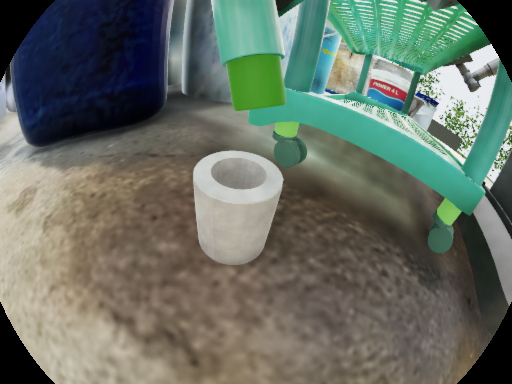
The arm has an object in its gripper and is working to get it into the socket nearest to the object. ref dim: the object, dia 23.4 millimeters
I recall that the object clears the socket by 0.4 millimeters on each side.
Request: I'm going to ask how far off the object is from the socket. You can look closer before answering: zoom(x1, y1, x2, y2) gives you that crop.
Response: zoom(170, 0, 440, 270)
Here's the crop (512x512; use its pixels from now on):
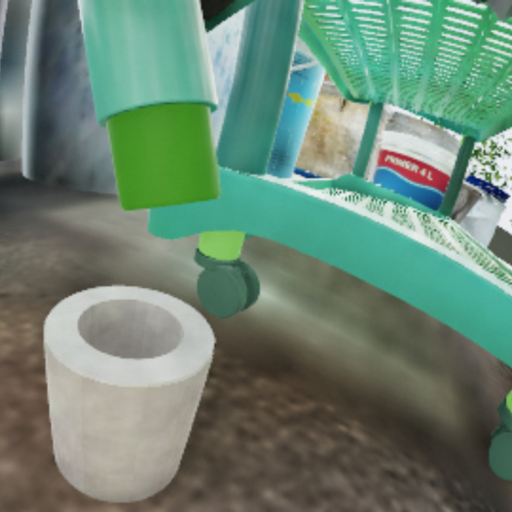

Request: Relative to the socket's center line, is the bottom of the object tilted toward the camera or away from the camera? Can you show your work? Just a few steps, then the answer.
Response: If it were straight, the object would be seen about 77° from end-on
It's seen about 87° from end-on
Its top leans 87 - 77 = 10° away from the camera, so its bottom points toward the camera
Final answer: Toward

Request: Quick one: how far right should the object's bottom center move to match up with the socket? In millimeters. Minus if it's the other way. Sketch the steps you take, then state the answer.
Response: Bottom at [171, 202], socket at [130, 325]
Gap along the axis ≈ 28.2 mm
Pushed straight in, it lands at [151, 321]
Its miss has a component of 20.1 px right
Scale that way ≈ 4.36 px/mm
Offset = 20.1 / 4.36 = 4.6 mm
Final answer: -4.6

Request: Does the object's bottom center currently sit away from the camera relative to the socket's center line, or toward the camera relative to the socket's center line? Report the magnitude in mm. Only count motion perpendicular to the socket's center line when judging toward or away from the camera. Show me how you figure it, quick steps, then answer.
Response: Bottom at [171, 202], socket at [130, 325]
Gap along the axis ≈ 28.2 mm
Pushed straight in, it lands at [151, 321]
Its miss has a component of 7.2 px away from the camera
Scale that way ≈ 2.36 px/mm
Offset = 7.2 / 2.36 = 3.1 mm
Final answer: Away, 3.1 mm

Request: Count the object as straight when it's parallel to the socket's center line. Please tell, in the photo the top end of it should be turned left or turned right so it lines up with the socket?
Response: right
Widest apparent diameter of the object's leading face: 100 px
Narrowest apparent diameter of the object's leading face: 5 px
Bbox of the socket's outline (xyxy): [77, 298, 183, 359]
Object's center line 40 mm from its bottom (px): [142, 20]
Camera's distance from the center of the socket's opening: 8.2 cm
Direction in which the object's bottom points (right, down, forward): [0.14, 0.87, 0.47]
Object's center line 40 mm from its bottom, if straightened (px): [206, 8]
